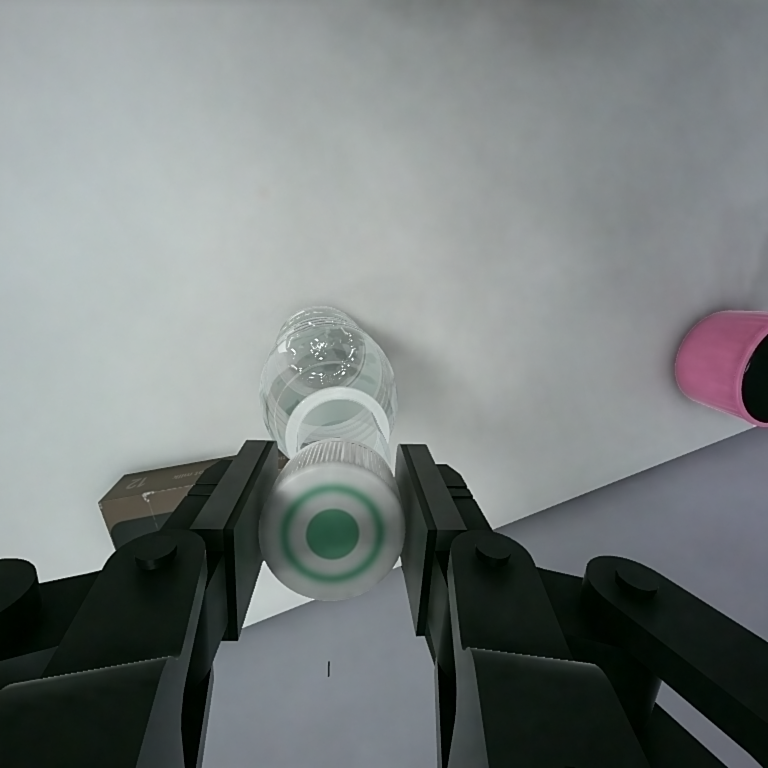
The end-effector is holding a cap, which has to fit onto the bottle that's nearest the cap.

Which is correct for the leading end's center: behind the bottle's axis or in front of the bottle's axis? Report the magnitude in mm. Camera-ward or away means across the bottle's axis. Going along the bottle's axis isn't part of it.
behind, 4.6 mm

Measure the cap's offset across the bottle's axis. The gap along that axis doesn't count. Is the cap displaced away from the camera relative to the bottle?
Yes
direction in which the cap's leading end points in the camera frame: [-0.08, -0.11, 0.99]
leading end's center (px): (337, 496)
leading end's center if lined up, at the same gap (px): (347, 476)
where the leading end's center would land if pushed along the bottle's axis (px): (334, 482)
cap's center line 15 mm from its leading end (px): (334, 523)

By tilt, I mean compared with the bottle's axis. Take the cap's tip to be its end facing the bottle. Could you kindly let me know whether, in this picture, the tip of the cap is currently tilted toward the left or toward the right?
The tip is tilted toward the right.

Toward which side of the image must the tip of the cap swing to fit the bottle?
Left
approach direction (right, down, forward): [-0.20, -0.26, 0.94]

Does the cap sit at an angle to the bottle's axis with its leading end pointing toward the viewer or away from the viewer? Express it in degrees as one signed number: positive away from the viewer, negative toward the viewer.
10

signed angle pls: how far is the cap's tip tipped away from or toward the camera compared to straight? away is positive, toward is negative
+10°
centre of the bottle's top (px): (344, 464)
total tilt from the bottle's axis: 11 deg
